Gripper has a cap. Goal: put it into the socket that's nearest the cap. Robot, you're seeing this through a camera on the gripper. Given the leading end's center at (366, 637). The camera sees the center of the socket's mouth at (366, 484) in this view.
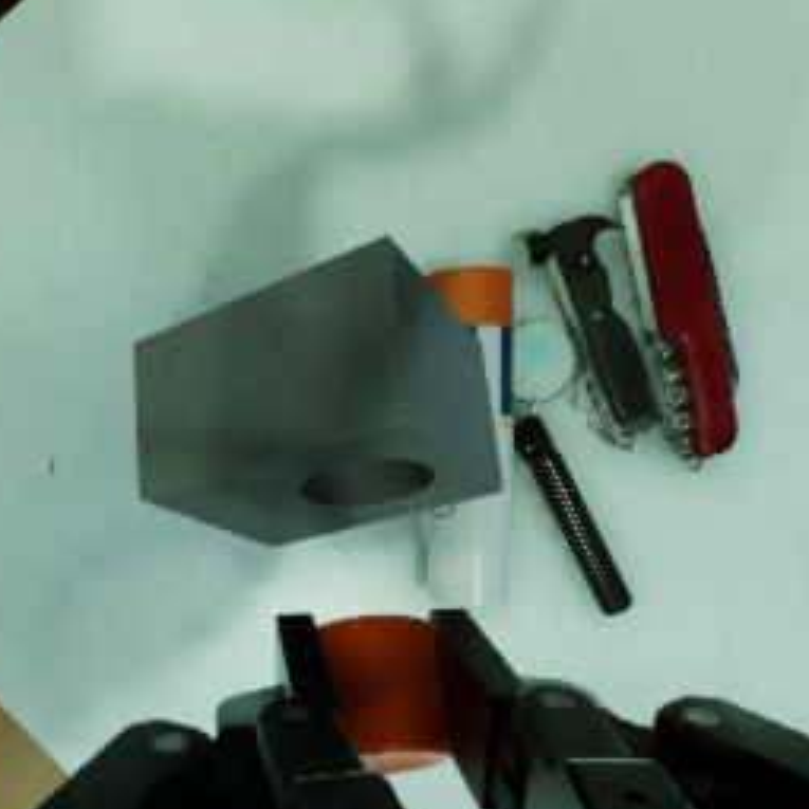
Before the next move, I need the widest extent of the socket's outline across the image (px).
136
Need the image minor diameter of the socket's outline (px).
44
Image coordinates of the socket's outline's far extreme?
(368, 505)
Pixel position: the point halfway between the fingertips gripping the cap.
(368, 659)
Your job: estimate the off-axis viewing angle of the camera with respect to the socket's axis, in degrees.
71
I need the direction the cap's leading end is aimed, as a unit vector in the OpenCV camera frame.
[-0.06, -0.92, 0.40]
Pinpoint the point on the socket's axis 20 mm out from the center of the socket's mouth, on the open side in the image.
(377, 577)
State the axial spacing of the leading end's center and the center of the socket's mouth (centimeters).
3.21
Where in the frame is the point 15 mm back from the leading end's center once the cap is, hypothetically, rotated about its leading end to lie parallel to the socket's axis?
(374, 713)
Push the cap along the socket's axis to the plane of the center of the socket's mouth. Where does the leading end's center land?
(350, 485)
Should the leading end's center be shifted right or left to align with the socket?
right
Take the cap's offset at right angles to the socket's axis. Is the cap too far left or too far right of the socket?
left
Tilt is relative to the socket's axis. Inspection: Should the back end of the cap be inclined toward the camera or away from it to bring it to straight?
The back end should be inclined 8° away from the camera.
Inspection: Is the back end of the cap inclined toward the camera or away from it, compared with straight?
The back end is inclined 8° toward the camera.
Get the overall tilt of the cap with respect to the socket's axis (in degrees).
8
